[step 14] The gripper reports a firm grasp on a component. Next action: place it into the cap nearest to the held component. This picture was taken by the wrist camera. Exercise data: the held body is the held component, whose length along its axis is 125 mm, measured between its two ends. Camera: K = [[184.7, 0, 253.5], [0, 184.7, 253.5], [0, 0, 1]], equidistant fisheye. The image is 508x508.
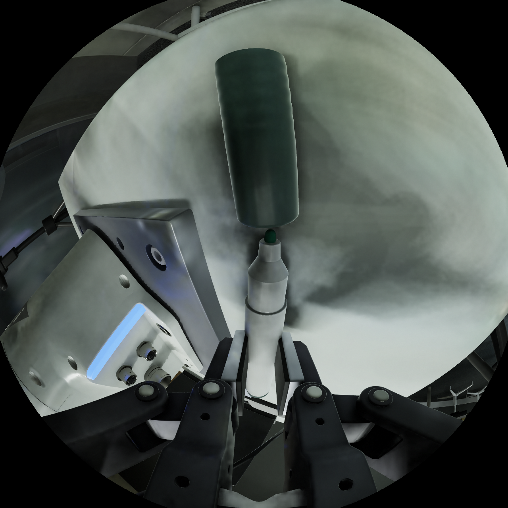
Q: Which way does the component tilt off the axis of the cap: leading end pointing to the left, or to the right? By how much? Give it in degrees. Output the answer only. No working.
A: 7° right
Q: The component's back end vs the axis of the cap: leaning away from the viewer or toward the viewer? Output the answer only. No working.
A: toward
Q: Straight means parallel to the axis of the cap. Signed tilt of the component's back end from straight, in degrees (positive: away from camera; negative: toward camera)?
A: -9°
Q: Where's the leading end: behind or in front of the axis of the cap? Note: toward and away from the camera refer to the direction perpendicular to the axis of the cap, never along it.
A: behind
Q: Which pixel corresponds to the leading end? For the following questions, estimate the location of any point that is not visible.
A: [270, 229]
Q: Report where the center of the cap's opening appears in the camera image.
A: [267, 214]
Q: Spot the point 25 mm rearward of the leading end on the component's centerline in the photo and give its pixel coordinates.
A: [266, 290]
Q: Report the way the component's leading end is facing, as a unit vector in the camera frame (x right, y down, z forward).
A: [0.02, -0.90, -0.44]
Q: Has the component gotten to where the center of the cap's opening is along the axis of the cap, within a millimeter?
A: no
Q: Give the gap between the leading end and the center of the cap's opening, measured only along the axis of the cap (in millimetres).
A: 8.2
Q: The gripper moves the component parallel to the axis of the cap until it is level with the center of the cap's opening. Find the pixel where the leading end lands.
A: [268, 206]
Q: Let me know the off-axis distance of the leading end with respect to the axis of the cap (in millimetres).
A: 6.8
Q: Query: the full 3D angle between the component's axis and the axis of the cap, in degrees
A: 12
